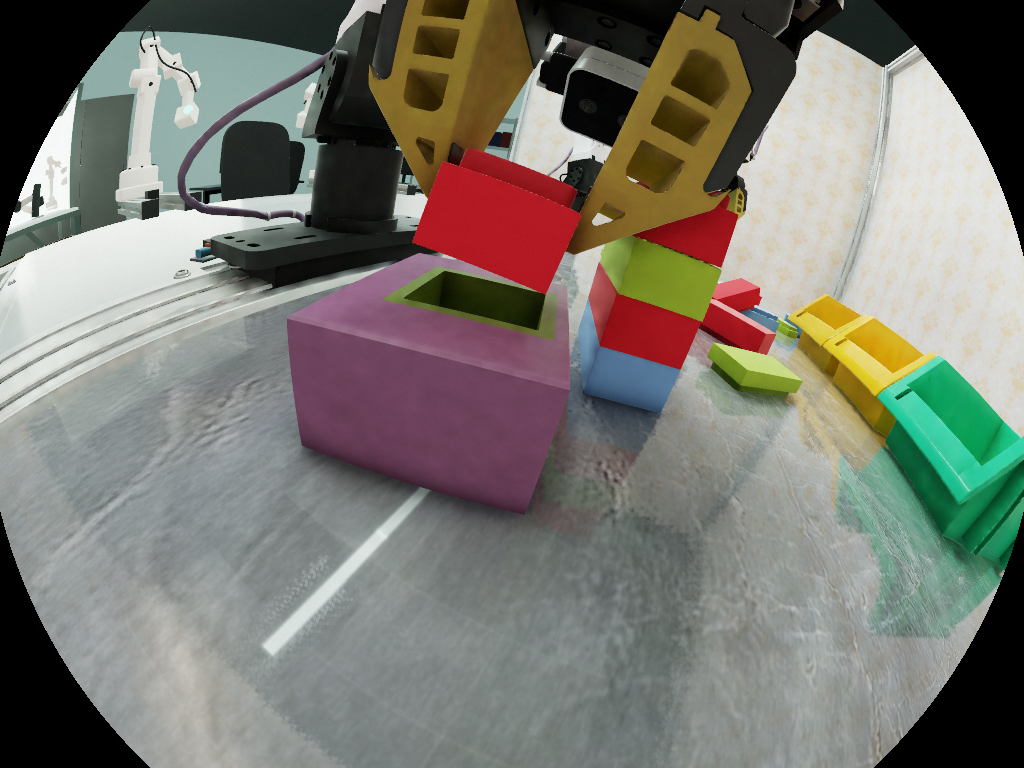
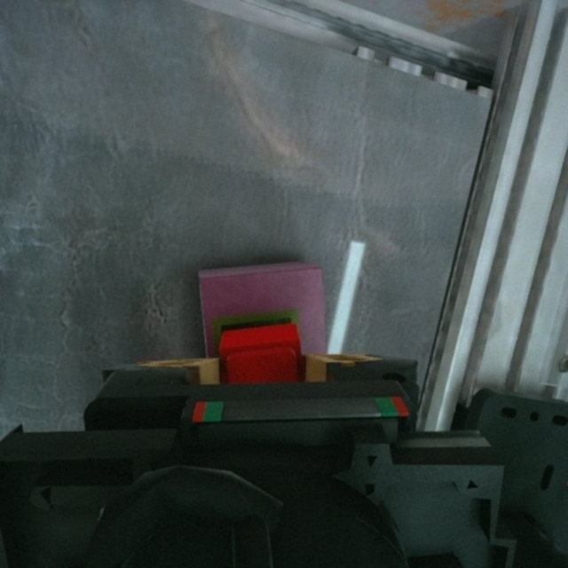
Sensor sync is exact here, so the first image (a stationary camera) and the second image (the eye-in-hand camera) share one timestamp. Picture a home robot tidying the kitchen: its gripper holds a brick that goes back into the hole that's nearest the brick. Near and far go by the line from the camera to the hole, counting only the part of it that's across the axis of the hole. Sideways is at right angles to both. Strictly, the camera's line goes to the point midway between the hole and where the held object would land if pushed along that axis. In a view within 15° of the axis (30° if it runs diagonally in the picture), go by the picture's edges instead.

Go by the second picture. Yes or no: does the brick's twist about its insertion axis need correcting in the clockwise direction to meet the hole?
Yes

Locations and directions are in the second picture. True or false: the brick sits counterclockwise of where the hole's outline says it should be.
True.

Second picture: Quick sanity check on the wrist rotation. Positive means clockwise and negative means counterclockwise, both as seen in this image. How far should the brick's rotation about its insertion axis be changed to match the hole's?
3°

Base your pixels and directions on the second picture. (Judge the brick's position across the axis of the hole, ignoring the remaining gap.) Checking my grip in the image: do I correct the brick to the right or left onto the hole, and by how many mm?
Left, 0.8 mm

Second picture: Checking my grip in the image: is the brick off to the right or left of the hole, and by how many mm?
Right, 0.8 mm

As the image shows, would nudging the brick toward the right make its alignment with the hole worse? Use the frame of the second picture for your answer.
Yes

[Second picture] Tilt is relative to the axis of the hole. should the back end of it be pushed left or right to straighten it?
right

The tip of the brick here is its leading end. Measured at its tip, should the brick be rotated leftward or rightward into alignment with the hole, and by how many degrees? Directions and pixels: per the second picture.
Leftward, 11°

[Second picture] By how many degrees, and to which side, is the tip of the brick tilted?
11° to the right

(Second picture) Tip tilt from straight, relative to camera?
2° toward the camera.

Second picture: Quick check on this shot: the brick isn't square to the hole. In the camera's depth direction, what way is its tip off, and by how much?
Toward the camera, 2°

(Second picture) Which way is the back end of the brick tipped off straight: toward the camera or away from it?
The back end is tipped away from the camera.

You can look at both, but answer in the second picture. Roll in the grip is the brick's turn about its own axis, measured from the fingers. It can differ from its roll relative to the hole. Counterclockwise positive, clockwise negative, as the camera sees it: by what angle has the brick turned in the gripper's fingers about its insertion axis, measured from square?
6°
